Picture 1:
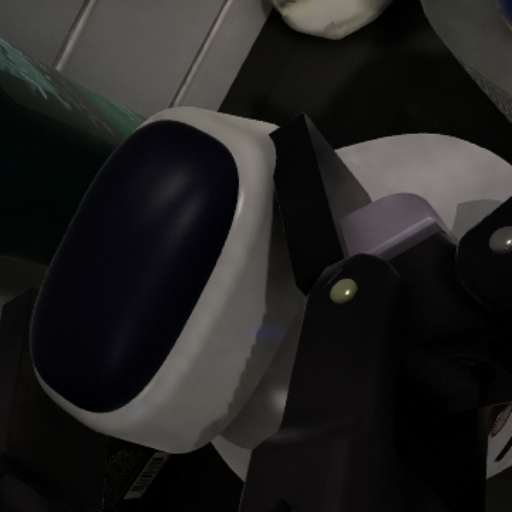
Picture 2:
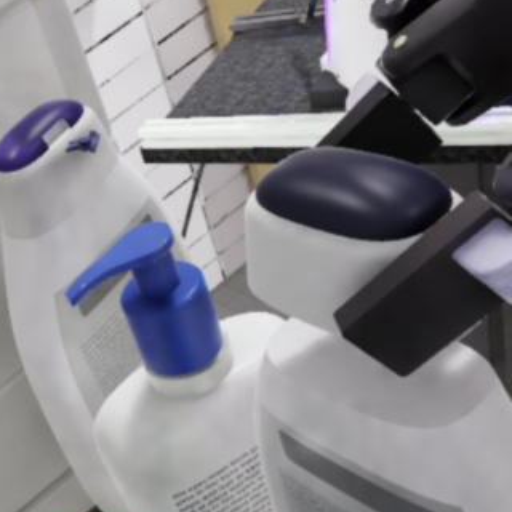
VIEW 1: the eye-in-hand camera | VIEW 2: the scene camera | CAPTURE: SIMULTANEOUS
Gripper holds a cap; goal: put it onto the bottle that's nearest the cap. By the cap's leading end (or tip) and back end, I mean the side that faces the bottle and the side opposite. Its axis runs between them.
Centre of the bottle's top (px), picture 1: (287, 301)
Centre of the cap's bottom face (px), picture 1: (213, 286)
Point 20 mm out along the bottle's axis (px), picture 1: (240, 287)
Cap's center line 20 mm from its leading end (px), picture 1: (154, 271)
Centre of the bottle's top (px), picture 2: (371, 360)
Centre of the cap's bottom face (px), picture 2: (359, 288)
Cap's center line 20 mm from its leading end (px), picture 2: (350, 219)
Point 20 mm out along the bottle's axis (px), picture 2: (361, 302)
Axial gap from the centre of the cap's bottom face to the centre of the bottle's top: 26.4 mm
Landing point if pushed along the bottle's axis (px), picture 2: (373, 365)
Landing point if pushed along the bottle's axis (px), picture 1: (278, 304)
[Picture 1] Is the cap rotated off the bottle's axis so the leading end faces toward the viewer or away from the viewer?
Away
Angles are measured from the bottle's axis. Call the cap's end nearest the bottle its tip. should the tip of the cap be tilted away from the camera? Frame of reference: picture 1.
no
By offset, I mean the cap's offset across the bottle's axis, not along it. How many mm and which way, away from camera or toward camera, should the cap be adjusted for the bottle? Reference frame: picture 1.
1.7 mm toward the camera.
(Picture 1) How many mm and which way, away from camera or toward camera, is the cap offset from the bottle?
1.7 mm away from the camera.
